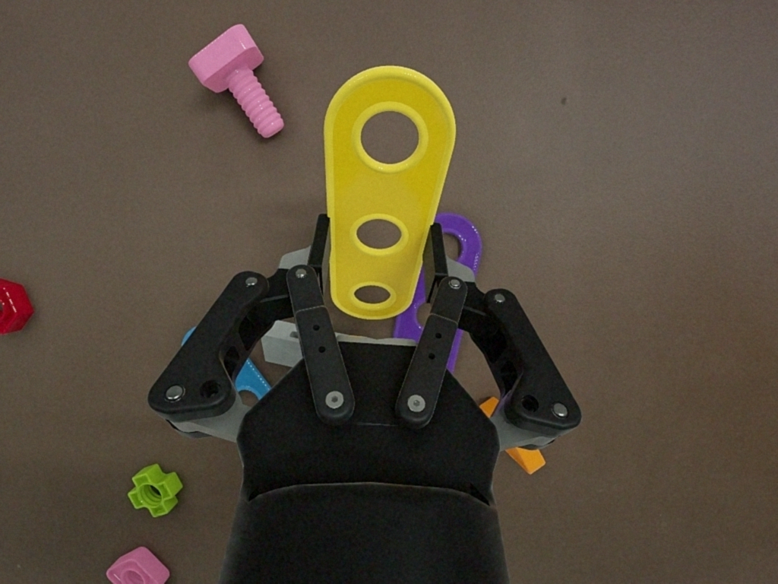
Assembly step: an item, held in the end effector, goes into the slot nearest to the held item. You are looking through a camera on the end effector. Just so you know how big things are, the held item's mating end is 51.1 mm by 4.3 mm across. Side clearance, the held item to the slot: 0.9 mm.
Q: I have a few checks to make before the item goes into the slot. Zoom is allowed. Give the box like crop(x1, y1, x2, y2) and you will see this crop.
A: crop(170, 20, 600, 450)
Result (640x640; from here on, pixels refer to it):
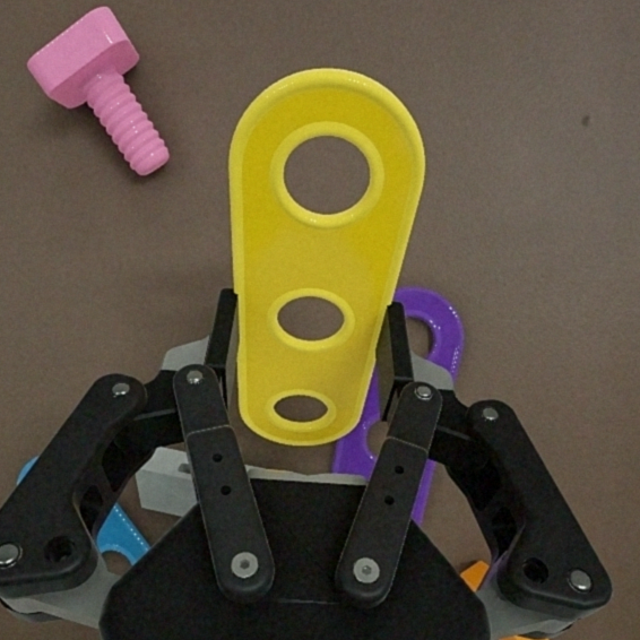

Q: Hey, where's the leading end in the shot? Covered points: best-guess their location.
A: (297, 442)

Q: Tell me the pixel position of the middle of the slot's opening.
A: (229, 477)

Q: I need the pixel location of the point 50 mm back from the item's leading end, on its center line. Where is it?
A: (304, 372)

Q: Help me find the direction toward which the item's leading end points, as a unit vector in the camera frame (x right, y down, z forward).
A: [-0.10, 0.60, 0.79]

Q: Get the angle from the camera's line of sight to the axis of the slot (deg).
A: 43°

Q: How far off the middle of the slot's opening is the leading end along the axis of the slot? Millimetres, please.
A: 28.1 mm

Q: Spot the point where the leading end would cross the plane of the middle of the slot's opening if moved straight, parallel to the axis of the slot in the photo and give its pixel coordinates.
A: (293, 483)

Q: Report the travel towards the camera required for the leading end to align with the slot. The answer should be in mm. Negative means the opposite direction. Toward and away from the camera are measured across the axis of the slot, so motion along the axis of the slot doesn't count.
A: -3.1

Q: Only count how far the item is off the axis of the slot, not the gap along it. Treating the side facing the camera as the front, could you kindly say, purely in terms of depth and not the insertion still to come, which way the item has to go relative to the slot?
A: Toward the back

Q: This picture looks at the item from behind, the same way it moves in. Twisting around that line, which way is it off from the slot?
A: Counterclockwise.

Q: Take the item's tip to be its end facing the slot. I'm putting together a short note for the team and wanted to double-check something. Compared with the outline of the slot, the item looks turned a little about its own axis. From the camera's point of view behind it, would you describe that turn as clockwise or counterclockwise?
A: Counterclockwise

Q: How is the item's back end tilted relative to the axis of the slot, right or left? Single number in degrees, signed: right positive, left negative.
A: -1

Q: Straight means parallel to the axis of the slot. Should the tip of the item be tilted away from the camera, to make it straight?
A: No

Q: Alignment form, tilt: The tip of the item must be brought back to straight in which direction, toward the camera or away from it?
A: The tip must be brought back 13° toward the camera.

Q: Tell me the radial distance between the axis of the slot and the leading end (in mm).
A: 31.9 mm
